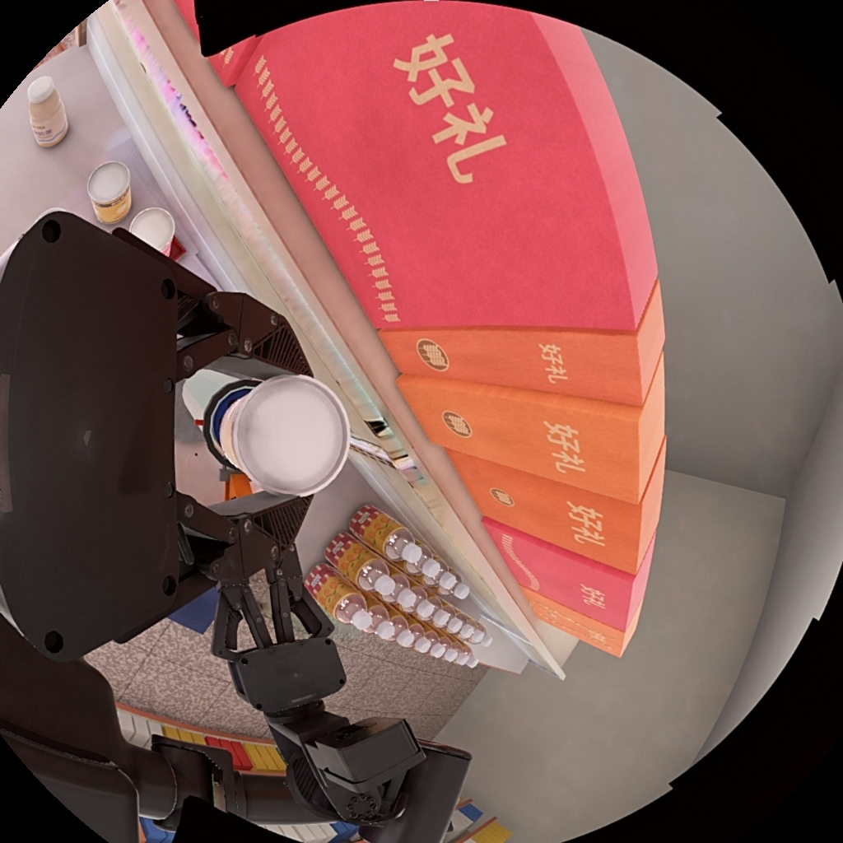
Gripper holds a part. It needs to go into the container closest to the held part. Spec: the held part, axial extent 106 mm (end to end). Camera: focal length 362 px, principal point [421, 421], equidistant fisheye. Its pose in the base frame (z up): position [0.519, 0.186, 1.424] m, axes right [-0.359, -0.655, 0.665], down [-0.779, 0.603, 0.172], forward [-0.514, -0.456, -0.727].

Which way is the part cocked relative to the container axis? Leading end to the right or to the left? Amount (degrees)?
Right, 5°
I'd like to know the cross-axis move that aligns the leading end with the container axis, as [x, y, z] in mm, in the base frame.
[0.7, 0.1, 0.0]
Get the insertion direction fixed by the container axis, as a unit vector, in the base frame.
[0.00, 0.00, -1.00]
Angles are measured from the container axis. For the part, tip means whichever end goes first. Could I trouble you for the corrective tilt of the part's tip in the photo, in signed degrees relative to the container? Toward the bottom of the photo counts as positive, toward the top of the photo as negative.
-12°
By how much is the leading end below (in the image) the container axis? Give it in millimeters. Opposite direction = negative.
0.5
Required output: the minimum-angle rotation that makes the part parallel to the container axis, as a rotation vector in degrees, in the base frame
[-2, -13, 0]
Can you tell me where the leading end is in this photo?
[258, 434]
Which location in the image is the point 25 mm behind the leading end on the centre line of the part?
[264, 434]
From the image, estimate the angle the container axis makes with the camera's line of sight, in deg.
18°
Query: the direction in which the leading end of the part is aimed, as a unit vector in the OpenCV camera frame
[-0.58, 0.02, 0.81]
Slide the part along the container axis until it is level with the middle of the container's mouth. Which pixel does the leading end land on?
[248, 426]
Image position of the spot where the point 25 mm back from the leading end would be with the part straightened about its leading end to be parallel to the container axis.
[268, 441]
